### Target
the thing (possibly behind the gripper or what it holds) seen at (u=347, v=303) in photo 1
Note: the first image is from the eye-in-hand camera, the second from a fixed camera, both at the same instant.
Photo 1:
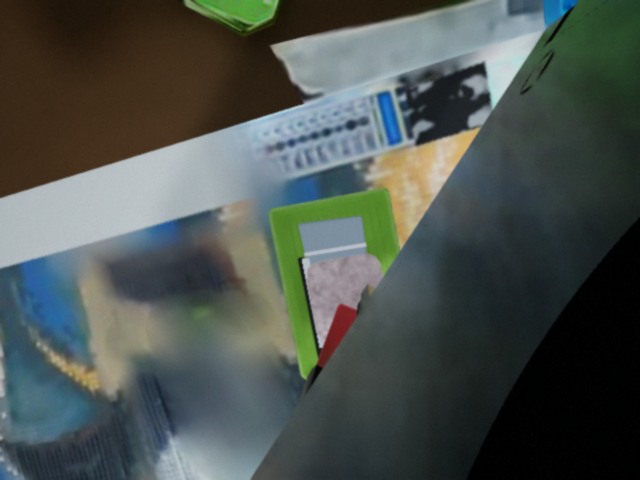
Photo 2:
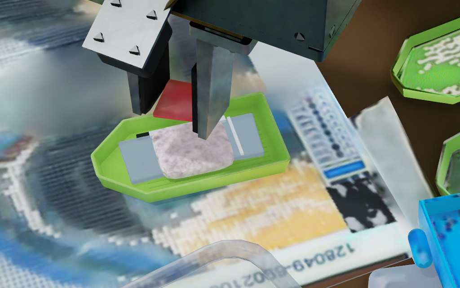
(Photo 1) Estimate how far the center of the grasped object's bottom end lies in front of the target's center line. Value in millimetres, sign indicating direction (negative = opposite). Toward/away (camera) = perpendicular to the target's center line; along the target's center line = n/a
-1.9
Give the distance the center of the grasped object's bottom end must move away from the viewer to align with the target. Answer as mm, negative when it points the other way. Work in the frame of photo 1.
-1.9
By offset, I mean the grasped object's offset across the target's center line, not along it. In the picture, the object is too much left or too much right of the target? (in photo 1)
Too much right
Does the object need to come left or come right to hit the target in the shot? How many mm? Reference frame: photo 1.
Left, 7.7 mm
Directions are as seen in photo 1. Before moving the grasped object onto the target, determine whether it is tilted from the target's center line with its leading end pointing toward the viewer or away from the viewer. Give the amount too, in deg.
away, 1°
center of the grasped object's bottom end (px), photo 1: [362, 347]
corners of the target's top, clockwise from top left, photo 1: [305, 269], [376, 258], [390, 337], [321, 346]
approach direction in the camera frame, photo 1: [0.14, -0.18, 0.97]
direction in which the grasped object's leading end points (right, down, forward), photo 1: [0.14, -0.15, 0.98]
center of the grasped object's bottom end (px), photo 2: [183, 103]
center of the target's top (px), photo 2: [192, 142]
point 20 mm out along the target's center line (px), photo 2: [190, 113]
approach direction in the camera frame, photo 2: [0.02, 0.67, 0.74]
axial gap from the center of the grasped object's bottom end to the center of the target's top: 34.8 mm
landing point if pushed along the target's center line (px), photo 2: [186, 154]
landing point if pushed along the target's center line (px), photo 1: [366, 311]
